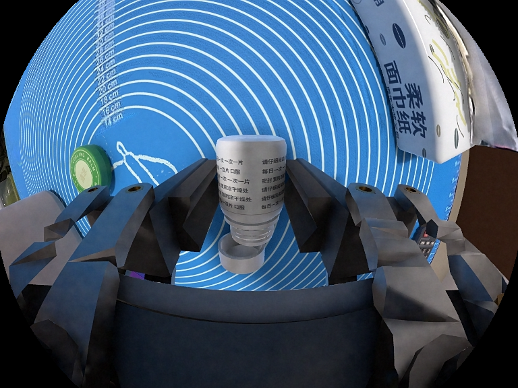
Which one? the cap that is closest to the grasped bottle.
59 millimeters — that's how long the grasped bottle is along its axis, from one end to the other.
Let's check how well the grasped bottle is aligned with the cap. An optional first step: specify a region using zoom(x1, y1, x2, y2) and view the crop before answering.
zoom(160, 100, 370, 310)
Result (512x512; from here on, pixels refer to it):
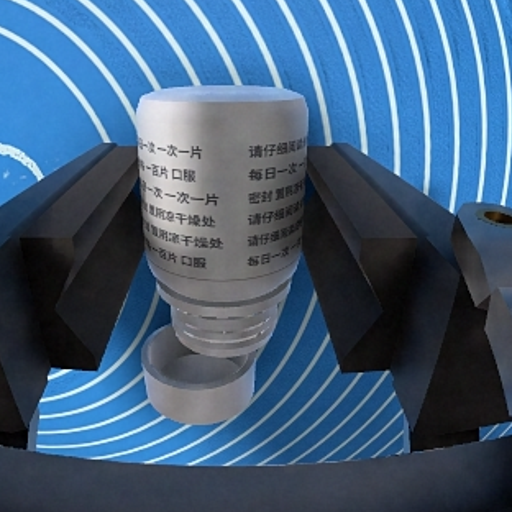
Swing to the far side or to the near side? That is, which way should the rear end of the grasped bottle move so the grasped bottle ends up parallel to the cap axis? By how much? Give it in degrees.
near side, 1°
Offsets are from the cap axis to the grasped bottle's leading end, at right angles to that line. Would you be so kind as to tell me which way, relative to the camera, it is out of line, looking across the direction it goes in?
Toward the camera
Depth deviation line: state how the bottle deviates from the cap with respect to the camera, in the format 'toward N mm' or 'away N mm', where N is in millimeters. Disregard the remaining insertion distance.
toward 4.0 mm
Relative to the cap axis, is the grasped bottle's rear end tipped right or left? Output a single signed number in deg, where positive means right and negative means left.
0
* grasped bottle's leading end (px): (224,327)
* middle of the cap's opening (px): (198,349)
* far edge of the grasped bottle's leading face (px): (222,302)
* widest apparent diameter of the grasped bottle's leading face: 98 px
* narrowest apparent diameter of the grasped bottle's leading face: 55 px
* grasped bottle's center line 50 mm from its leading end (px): (222,130)
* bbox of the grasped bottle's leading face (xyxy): [175, 302, 273, 357]
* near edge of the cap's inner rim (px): (198,383)
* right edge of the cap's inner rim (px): (248,347)
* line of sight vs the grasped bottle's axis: 55°
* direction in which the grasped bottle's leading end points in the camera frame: [-0.01, 0.93, 0.38]
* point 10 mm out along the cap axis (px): (196,319)
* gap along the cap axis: 10.1 mm
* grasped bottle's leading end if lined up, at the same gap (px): (196,319)
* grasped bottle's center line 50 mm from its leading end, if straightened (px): (222,131)
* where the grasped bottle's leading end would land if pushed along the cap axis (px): (224,357)
